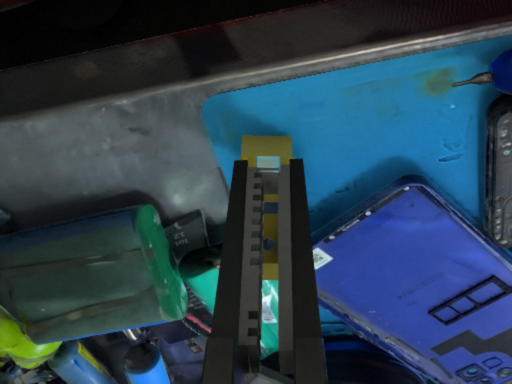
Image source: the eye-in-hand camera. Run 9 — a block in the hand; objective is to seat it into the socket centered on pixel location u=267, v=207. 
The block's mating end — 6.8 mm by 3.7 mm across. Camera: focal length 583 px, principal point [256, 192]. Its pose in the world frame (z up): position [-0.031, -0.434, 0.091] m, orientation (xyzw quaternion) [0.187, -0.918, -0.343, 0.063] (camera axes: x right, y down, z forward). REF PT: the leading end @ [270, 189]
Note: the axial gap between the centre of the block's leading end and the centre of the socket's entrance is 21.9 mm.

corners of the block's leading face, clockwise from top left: [258, 184], [281, 184], [281, 195], [258, 195]
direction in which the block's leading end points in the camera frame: [0.00, 0.57, 0.82]
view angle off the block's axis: 35°
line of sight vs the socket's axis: 33°
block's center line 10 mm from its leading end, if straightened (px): [271, 167]
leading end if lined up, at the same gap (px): [270, 165]
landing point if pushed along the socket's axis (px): [267, 230]
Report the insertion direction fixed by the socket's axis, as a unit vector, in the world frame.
[-0.36, 0.90, -0.25]
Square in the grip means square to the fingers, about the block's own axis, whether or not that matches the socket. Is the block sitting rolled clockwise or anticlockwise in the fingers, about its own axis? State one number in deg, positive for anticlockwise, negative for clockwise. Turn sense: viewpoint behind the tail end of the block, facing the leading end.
0
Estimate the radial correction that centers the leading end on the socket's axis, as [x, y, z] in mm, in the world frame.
[0.8, -1.9, -8.1]
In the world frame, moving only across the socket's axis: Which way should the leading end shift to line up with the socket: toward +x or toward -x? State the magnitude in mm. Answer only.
0.8 mm +x
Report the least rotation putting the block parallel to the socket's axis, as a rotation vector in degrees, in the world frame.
[0, 0, -1]
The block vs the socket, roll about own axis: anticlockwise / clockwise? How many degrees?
0°
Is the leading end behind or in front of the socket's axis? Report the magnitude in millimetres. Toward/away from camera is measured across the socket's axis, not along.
8.4 mm in front
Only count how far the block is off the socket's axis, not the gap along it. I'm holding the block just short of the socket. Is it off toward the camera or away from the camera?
It's off toward the camera.
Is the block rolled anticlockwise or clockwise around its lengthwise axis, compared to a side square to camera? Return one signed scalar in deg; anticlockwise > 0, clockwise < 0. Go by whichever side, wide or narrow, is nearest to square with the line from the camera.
+1
